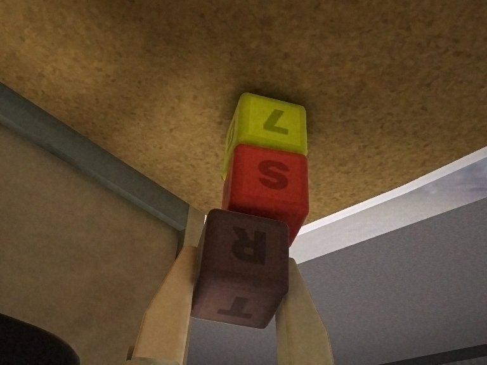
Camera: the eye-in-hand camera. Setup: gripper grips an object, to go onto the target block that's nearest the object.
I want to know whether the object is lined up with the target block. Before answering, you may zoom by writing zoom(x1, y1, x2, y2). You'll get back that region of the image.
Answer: zoom(130, 165, 330, 365)
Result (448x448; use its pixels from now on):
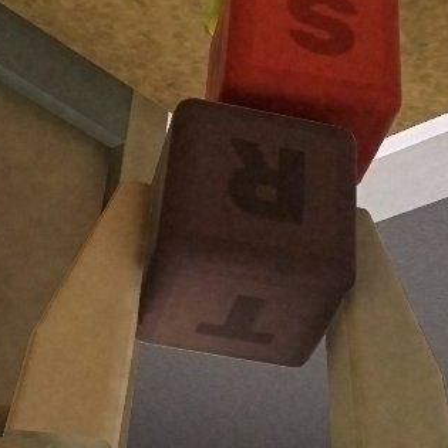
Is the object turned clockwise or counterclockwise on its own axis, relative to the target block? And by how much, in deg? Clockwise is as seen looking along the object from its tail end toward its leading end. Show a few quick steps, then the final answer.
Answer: Across its leading end, its midline runs from [165, 142] to [331, 174]
Matched to the target block, that would run from [165, 144] to [332, 172]
So it's rolled about 2° clockwise
=> Clockwise, 2°
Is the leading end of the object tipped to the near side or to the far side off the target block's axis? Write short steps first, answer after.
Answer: If it were straight, the object would be seen about 58° from end-on
It's seen about 53° from end-on
Its tail end leans 58 - 53 = 5° to the near side, so its leading end points to the far side
=> Far side
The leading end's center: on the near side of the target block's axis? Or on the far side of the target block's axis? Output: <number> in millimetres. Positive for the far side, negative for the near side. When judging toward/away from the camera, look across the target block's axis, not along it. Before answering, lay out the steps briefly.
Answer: Leading end at [249, 158], target block at [296, 144]
Gap along the axis ≈ 4.1 mm
Pushed straight on, it lands at [250, 140]
Its miss has a component of 1.1 px to the near side
Scale that way ≈ 2.76 px/mm
Offset = 1.1 / 2.76 = 0.4 mm
=> -0.4
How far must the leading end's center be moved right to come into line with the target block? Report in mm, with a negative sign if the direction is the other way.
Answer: 9.0
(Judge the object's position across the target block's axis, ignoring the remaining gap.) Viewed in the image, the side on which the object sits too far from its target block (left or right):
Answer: Left
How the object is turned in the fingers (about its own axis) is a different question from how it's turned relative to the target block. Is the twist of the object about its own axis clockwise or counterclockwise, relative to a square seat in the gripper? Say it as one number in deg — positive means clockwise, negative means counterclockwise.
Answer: 7
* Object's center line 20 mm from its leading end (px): [242, 247]
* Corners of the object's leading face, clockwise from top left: [181, 89], [356, 124], [308, 219], [150, 189]
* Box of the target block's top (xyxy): [201, 85, 400, 195]
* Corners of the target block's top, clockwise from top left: [230, 85], [400, 112], [354, 195], [201, 173]
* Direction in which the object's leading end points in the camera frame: [0.06, -0.73, 0.68]
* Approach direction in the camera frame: [0.05, -0.79, 0.61]
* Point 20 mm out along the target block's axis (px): [293, 235]
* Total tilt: 5°
